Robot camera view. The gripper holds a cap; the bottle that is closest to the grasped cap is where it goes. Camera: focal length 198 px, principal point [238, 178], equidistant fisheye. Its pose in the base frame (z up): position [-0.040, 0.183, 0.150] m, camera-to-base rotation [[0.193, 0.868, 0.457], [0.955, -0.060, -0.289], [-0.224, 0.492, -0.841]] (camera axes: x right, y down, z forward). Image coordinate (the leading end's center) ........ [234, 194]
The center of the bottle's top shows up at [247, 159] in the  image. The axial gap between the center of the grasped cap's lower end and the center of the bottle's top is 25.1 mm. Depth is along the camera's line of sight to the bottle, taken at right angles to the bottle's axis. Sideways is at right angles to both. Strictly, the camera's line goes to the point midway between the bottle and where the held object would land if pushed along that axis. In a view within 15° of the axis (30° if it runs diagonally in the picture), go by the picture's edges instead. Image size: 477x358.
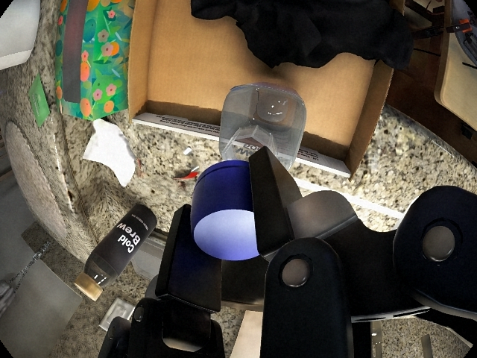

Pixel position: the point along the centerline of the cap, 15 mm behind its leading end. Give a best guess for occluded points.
[234, 223]

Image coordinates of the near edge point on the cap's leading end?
[249, 160]

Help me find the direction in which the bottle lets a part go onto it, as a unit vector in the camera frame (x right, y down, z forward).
[0.22, -0.49, 0.84]

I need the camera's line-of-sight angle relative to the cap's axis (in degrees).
39.3

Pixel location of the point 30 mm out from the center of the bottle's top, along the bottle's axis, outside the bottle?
[231, 194]

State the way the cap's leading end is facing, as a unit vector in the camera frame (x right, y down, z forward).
[-0.01, -0.57, 0.82]

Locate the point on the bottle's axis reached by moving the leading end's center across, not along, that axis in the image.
[235, 186]

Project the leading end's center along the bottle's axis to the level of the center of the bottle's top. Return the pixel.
[246, 166]

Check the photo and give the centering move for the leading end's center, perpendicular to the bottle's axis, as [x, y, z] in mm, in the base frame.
[-3.5, 0.9, 0.0]

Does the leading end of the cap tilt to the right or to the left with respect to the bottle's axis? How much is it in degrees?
14.0° left

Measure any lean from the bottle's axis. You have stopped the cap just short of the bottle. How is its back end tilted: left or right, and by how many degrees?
Right, 14.0°

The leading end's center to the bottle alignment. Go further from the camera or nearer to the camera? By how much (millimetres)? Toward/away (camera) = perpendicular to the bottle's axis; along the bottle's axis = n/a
4 mm nearer

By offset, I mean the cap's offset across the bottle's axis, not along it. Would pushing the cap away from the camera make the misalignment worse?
Yes

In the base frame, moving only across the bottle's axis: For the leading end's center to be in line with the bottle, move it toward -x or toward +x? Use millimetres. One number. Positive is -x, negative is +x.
4

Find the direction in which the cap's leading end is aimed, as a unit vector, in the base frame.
[-0.12, -0.21, -0.97]

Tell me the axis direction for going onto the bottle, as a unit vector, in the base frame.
[0.00, 0.00, -1.00]
